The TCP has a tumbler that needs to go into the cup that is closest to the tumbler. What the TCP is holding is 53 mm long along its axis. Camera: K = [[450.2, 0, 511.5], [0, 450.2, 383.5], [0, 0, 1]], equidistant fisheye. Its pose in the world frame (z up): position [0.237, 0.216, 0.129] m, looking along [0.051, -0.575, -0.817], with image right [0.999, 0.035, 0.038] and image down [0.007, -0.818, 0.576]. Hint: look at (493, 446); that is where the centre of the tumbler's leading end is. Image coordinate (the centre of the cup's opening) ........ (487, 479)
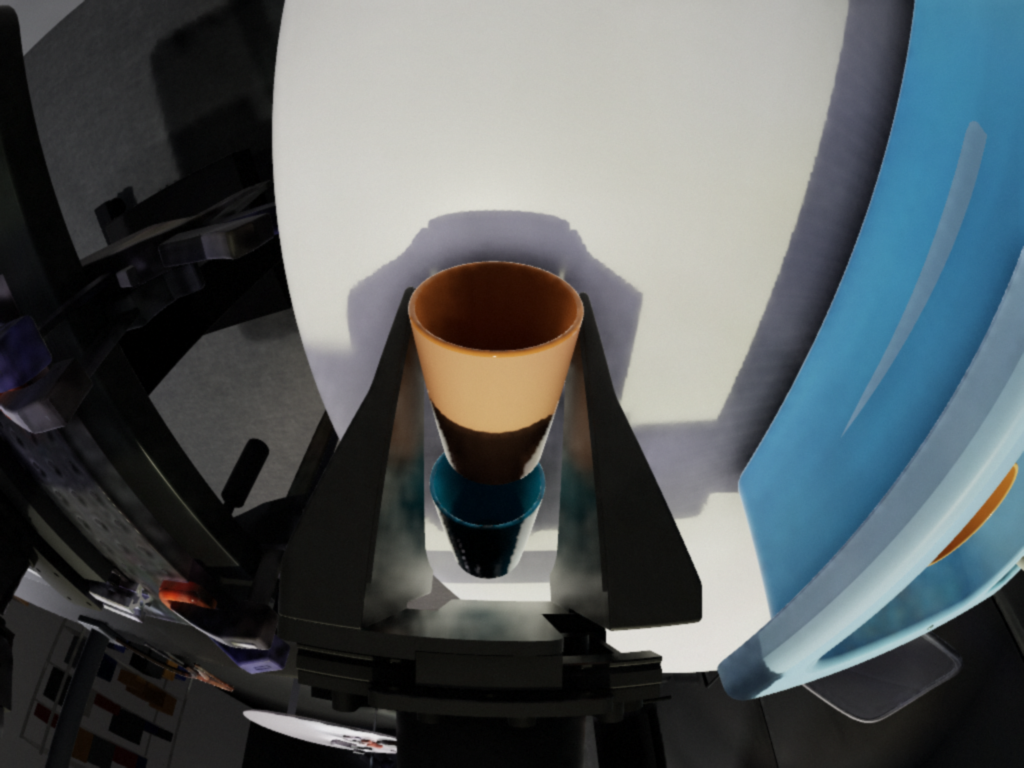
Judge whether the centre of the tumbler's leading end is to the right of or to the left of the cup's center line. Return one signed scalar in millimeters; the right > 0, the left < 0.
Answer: 1.9
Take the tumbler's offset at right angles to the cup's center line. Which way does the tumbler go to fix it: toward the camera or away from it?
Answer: Away from the camera, 3.8 mm.
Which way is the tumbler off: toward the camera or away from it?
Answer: Toward the camera, 3.8 mm.
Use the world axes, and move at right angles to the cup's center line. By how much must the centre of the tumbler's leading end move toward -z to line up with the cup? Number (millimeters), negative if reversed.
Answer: 3.8
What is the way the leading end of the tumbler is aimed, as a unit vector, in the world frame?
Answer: [0.00, -0.99, -0.12]
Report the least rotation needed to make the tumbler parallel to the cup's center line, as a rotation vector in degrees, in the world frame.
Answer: [-1, 0, 0]
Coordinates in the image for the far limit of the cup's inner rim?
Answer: (487, 439)
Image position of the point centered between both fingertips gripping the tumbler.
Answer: (501, 300)
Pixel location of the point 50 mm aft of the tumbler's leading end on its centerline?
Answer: (496, 309)
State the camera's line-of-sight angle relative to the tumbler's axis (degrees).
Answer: 40°
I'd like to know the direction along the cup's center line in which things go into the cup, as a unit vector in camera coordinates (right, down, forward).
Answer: [-0.04, 0.76, 0.65]
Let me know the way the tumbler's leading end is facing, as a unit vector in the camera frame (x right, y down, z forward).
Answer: [-0.04, 0.74, 0.67]
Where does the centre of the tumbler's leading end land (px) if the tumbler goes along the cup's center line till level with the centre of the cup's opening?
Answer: (492, 487)
